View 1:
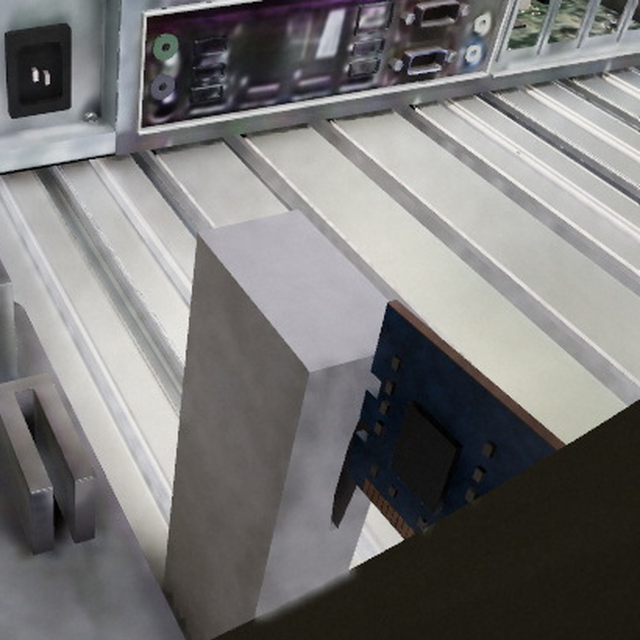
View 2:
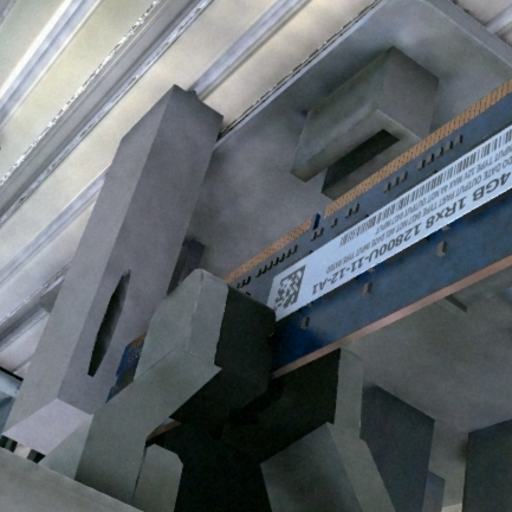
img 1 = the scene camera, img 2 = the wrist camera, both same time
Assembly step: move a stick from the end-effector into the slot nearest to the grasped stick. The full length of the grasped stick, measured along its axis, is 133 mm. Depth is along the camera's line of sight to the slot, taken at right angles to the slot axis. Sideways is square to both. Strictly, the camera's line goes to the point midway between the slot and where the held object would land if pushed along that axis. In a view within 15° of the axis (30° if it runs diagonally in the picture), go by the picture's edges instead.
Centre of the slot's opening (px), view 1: [351, 468]
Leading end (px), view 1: [369, 392]
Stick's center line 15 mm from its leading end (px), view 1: [447, 472]
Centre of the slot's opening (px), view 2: [110, 320]
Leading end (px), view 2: [107, 404]
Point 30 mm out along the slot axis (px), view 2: [172, 275]
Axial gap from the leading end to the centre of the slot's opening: 4 mm
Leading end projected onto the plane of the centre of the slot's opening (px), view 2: [99, 409]
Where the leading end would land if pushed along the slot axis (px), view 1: [351, 372]
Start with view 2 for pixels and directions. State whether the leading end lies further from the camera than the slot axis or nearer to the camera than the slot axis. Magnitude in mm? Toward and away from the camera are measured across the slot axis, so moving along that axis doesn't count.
Nearer, 15 mm
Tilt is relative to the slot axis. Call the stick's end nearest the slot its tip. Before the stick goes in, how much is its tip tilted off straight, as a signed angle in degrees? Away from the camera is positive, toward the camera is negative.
+3°
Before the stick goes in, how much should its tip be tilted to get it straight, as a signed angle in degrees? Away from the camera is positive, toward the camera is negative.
-3°
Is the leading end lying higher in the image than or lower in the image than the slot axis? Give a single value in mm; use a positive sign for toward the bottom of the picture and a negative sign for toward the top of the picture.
16
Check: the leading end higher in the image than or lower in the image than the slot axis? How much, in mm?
Lower, 16 mm
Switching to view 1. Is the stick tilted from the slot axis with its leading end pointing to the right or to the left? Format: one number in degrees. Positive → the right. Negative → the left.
-3
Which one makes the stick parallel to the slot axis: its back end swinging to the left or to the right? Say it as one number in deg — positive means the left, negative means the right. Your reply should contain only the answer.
3
